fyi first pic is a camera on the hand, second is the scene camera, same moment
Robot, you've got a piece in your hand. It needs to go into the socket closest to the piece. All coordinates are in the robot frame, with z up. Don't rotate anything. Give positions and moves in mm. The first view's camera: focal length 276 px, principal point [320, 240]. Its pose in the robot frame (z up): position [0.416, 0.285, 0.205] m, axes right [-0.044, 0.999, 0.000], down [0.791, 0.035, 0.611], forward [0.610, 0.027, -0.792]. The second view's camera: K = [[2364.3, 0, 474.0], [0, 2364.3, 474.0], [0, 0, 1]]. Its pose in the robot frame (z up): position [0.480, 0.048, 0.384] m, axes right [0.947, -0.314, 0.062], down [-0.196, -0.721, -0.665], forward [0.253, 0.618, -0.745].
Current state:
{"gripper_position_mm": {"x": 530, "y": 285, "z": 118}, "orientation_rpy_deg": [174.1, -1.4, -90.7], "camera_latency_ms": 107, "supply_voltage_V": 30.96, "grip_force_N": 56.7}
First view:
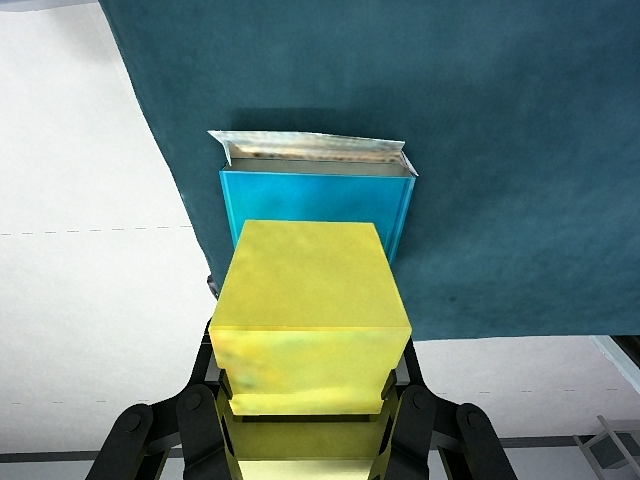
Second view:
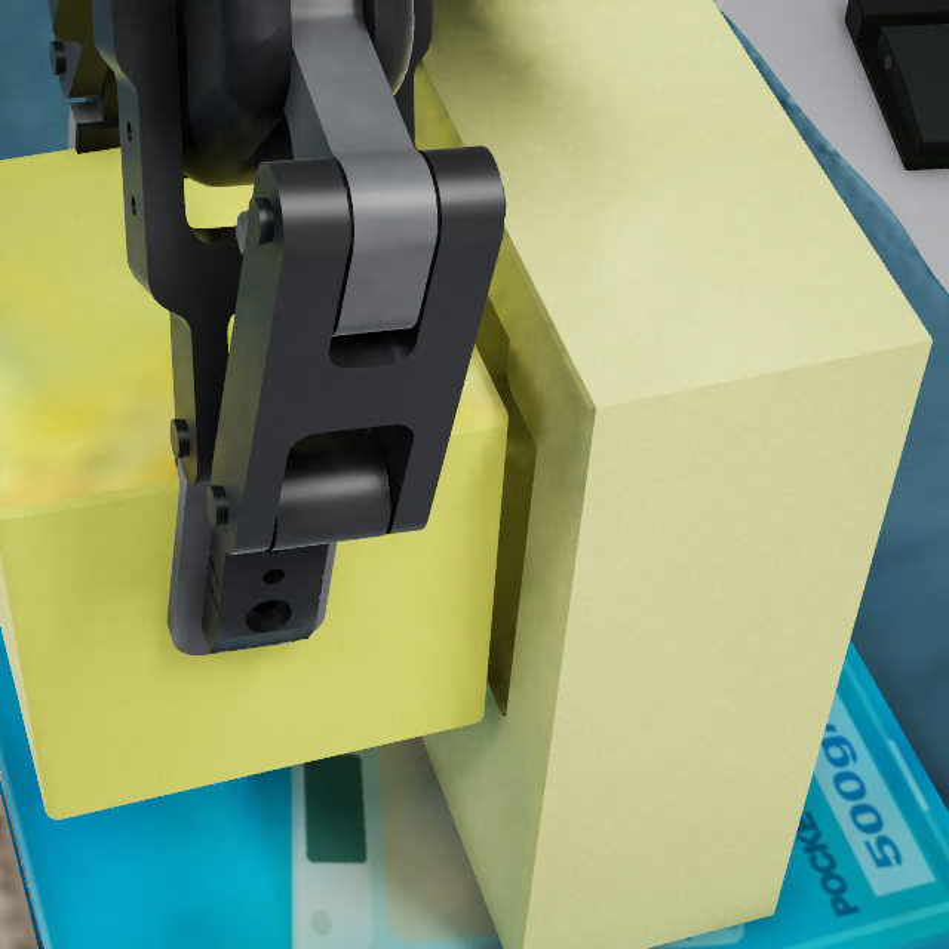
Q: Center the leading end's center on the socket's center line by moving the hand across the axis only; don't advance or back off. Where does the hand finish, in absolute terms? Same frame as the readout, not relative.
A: {"x": 530, "y": 285, "z": 118}
